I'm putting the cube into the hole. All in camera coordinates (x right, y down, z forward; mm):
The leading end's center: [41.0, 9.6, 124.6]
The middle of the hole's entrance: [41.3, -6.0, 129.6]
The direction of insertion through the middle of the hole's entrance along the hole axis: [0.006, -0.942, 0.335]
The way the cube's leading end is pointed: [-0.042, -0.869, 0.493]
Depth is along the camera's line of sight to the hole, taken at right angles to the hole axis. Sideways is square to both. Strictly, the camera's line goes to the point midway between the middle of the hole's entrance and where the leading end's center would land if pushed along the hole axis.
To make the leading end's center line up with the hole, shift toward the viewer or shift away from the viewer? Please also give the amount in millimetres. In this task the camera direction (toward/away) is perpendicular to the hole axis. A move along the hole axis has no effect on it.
Toward, 0.5 mm
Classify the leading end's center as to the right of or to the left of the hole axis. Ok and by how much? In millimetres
Left, 0.3 mm
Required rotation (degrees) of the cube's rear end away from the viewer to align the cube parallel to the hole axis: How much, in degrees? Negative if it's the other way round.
+9
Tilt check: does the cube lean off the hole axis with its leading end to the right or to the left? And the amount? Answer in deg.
Left, 6°
